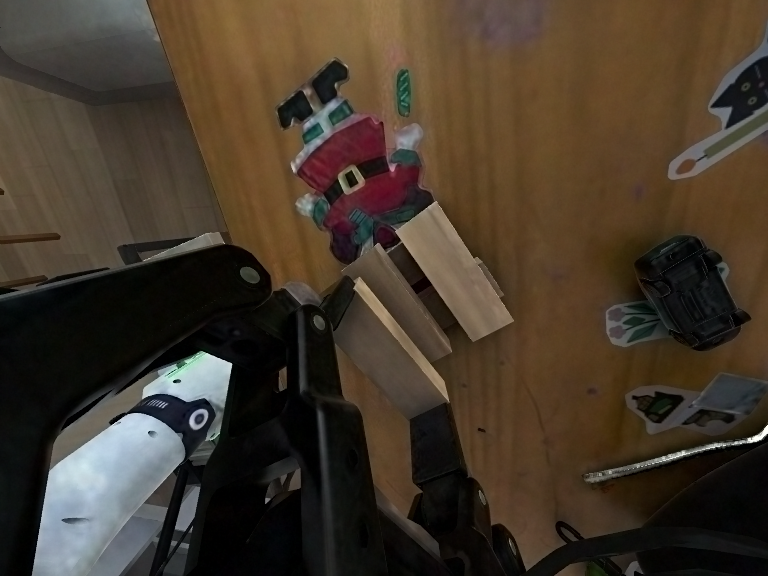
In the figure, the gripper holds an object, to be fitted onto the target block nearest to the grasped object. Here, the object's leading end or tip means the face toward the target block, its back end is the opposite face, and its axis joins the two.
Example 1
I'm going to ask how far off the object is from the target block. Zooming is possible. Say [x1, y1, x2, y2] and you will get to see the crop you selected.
[270, 200, 550, 480]
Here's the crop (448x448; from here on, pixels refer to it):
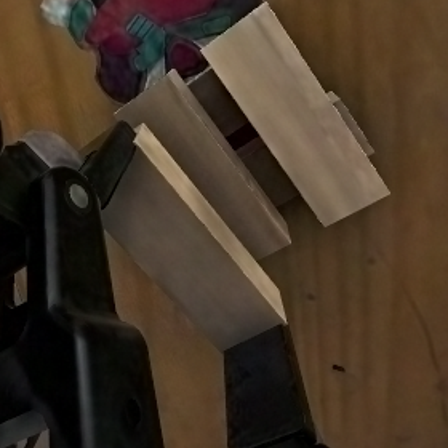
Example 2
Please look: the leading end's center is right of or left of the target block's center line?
Left
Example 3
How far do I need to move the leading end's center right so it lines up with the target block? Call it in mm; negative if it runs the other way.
1.7
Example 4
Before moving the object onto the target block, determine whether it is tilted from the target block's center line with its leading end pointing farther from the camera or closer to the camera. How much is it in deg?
Closer, 3°
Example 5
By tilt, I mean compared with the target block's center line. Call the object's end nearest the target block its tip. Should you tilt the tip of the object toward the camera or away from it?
away
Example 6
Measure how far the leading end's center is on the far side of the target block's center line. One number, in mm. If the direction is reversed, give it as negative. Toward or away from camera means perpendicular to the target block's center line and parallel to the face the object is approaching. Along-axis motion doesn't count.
12.0
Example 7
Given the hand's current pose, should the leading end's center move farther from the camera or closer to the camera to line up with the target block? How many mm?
Closer, 12.0 mm
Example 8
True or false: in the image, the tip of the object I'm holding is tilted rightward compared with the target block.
False
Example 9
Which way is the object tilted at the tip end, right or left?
Left
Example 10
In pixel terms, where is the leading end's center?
(186, 231)
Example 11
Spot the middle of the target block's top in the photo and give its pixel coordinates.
(203, 180)
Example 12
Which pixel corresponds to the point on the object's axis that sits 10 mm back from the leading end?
(184, 251)
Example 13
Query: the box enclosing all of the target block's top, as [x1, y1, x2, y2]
[110, 72, 292, 273]
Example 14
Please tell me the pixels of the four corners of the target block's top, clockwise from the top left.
(110, 114), (167, 72), (292, 244), (234, 273)
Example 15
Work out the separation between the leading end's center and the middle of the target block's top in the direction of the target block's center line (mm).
15.4 mm
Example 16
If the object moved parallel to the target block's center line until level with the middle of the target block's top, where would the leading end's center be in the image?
(191, 208)
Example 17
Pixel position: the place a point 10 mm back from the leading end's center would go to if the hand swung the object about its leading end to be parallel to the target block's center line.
(181, 249)
